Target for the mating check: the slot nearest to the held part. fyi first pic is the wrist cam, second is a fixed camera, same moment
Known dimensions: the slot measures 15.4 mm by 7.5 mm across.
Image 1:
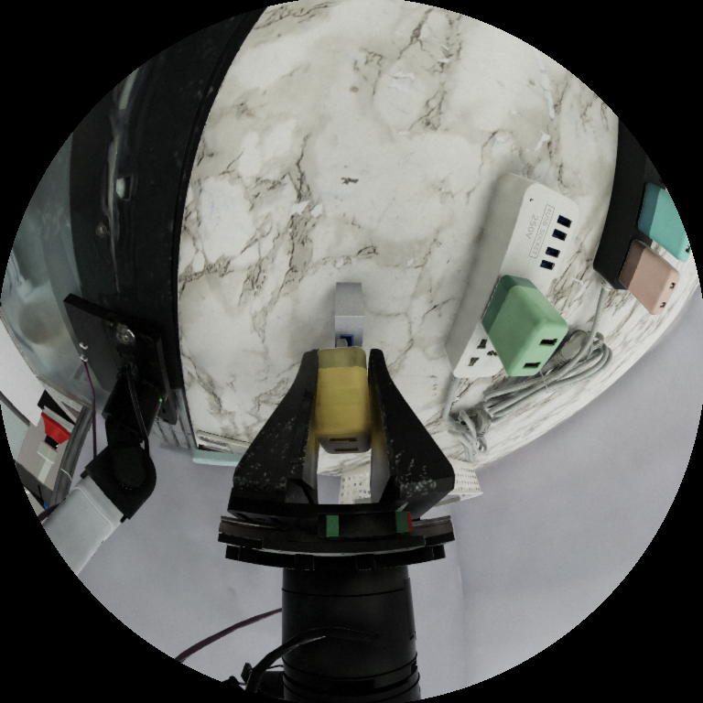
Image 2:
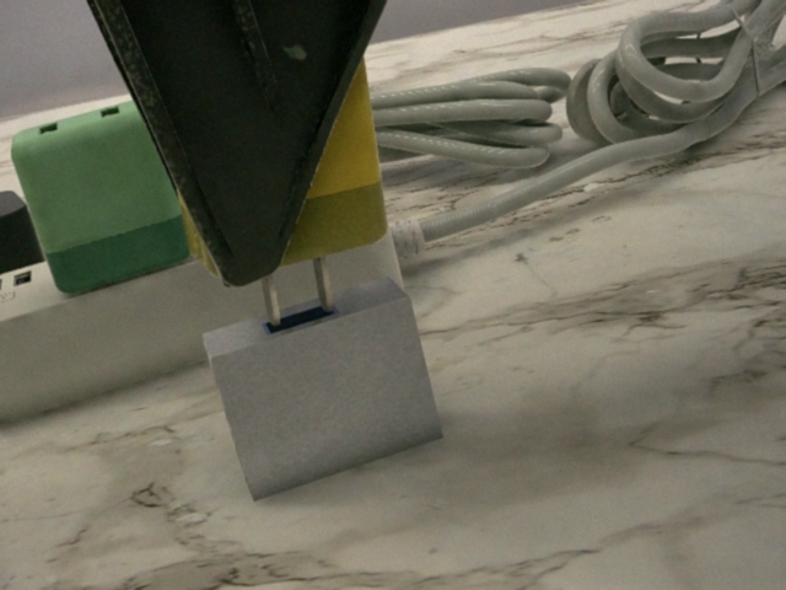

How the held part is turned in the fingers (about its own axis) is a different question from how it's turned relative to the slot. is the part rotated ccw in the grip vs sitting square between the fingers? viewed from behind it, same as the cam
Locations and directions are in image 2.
yes
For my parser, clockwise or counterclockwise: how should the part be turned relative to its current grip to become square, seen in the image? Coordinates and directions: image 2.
clockwise
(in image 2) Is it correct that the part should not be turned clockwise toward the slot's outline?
No
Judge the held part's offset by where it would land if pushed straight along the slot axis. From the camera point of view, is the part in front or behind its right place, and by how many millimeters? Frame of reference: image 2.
In front, 2 mm
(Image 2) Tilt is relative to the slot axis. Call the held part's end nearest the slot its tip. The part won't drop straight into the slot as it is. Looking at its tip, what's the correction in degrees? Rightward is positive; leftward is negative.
+5°
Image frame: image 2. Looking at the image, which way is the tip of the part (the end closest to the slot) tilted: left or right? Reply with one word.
left
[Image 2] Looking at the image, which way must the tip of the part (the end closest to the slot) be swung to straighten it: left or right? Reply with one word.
right
